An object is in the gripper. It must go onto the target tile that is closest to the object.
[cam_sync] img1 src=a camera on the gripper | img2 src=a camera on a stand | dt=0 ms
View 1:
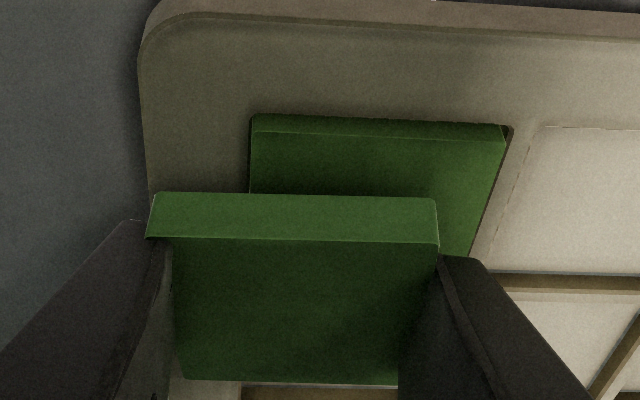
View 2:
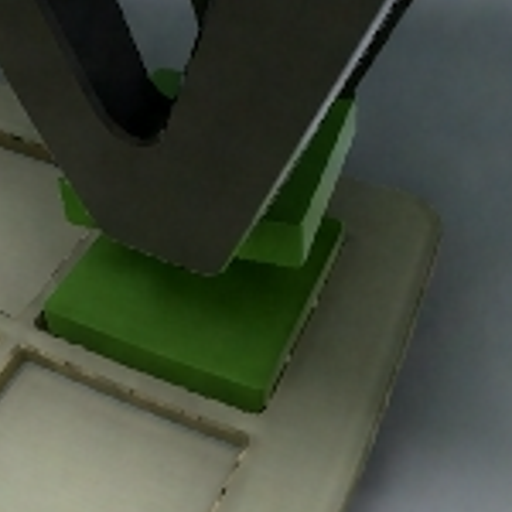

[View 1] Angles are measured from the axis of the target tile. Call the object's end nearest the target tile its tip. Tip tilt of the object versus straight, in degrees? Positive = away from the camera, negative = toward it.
-3°

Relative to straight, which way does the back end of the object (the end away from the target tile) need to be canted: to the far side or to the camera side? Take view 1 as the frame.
Camera side

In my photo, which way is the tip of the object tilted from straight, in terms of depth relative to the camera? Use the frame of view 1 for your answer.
Toward the camera

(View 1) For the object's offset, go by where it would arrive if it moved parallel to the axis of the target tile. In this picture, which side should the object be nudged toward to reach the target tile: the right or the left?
It should be nudged toward the right.

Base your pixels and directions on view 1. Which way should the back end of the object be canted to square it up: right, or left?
It should be canted right.

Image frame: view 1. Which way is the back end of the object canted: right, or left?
It's canted left.

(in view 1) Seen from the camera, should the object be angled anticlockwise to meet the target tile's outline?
No
